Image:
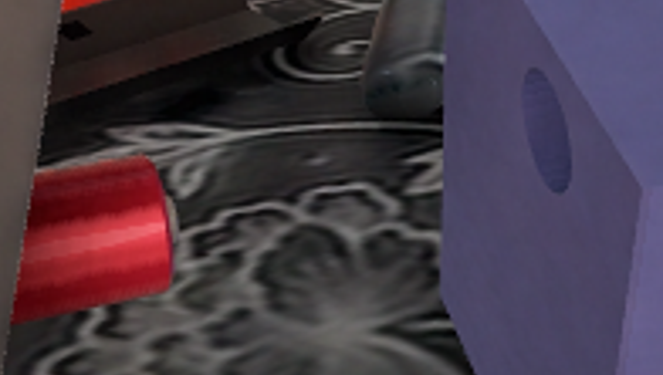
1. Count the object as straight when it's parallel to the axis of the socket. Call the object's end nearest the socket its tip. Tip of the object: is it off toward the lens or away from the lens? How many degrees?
Away from the lens, 6°
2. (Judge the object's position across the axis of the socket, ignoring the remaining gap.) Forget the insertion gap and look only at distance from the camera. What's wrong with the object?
Too close to the camera.
